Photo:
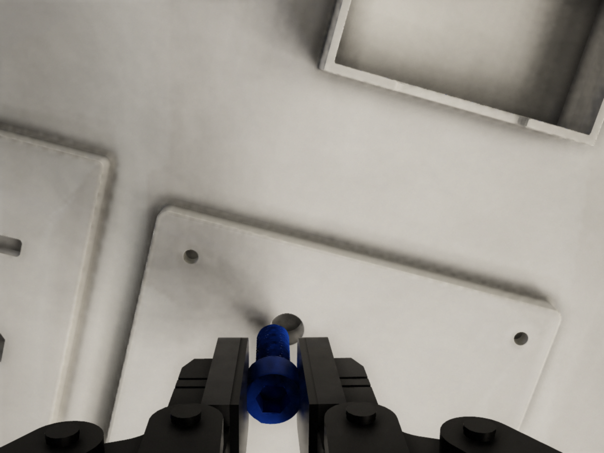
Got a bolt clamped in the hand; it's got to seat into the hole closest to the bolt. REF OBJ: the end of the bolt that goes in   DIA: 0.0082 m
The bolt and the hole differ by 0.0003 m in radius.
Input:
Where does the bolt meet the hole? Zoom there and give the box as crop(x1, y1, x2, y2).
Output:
crop(220, 270, 340, 390)
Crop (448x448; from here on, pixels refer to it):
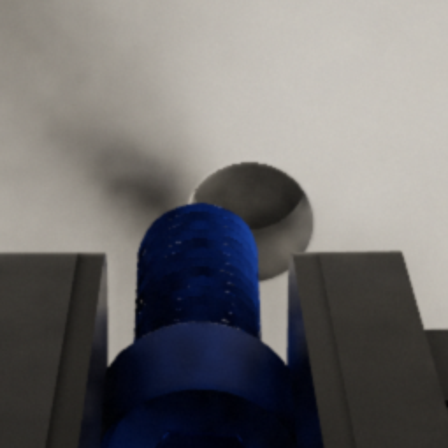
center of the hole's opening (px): [249, 223]
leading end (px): [197, 255]
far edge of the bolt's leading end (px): [197, 309]
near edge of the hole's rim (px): [249, 164]
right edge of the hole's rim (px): [311, 223]
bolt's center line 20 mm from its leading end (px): [197, 409]
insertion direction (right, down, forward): [-0.03, -0.25, 0.97]
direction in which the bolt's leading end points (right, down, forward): [-0.04, -0.32, 0.95]
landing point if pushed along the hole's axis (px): [199, 223]
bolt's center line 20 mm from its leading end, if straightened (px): [193, 388]
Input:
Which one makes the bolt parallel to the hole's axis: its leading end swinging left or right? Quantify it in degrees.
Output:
right, 1°
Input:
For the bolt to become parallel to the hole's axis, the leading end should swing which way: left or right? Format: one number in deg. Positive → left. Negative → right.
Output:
-1
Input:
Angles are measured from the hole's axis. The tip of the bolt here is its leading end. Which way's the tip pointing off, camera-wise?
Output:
Toward the camera.
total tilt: 4°
